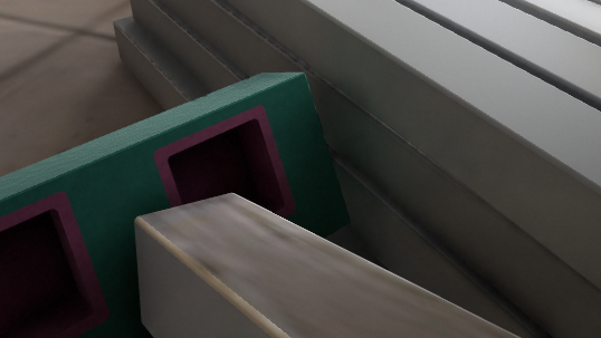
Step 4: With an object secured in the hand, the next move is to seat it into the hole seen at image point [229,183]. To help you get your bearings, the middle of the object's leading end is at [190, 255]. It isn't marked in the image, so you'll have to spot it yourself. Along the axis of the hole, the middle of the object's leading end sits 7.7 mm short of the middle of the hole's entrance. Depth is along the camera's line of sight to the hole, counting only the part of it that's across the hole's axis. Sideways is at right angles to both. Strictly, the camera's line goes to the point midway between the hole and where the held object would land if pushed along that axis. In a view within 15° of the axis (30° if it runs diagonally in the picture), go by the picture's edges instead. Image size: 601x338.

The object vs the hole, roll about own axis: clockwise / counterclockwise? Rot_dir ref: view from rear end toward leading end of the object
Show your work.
Across its leading end, its midline runs from [137, 272] to [238, 241]
Matched to the hole, that would run from [140, 283] to [236, 230]
So it's rolled about 13° clockwise
=> Clockwise

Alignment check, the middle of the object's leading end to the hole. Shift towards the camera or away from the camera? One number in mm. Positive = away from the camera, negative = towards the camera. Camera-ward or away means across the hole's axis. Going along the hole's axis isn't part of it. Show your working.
Leading end at [190, 255], hole at [229, 183]
Gap along the axis ≈ 7.7 mm
Pushed straight in, it lands at [178, 247]
Its miss has a component of 15.0 px towards the camera
Scale that way ≈ 3.96 px/mm
Offset = 15.0 / 3.96 = 3.8 mm
=> 3.8

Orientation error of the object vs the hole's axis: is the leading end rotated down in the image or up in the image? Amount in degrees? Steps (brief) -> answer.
Leading end at [190, 255]
30 mm back along its center line: [253, 305]
If it were straight, that would be at [251, 295]
The difference has a component of 8.5 px down in the image
At about 6.3 px/mm, that's 8.5 / 6.3 = 1.3 mm
Its rear end leans asin(1.3 / 30) = 2° that way, so its leading end points up in the image
=> Up, 2°

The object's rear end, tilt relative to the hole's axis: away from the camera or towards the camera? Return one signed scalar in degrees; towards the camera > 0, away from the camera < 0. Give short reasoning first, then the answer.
If it were straight, the object would be seen about 25° from end-on
It's seen about 28° from end-on
Its rear end leans 28 - 25 = 3° away from the camera, so its leading end points towards the camera
=> -3

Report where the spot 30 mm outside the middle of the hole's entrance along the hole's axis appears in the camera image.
[290, 204]

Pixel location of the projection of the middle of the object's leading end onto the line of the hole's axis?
[243, 188]
